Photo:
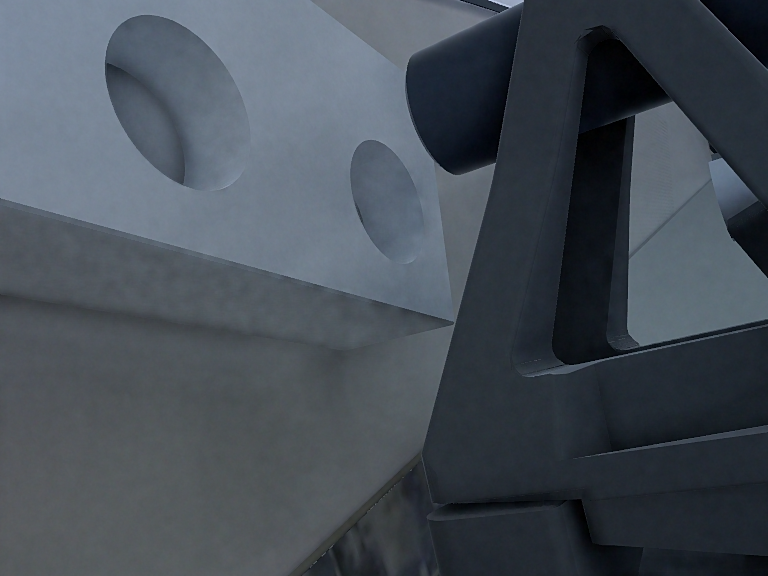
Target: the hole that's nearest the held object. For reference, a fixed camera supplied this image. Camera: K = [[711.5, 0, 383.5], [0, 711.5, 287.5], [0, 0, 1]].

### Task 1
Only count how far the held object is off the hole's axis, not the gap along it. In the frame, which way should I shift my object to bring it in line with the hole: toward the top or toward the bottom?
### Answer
bottom
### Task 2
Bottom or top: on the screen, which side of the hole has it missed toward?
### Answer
top
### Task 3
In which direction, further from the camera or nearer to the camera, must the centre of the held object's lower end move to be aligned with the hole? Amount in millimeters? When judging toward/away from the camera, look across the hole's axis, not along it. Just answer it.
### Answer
Nearer, 5.0 mm
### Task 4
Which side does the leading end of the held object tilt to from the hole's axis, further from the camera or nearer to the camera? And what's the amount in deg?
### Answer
Further, 1°
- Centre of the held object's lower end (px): (437, 115)
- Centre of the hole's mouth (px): (389, 201)
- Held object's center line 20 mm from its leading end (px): (538, 74)
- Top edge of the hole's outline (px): (366, 140)
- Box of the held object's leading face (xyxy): [402, 53, 469, 176]
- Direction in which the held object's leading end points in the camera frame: [-0.82, 0.22, 0.54]
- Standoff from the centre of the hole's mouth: 13.3 mm
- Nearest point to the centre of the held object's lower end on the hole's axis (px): (449, 179)
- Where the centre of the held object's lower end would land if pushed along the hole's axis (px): (379, 139)
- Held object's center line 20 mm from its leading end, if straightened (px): (538, 72)
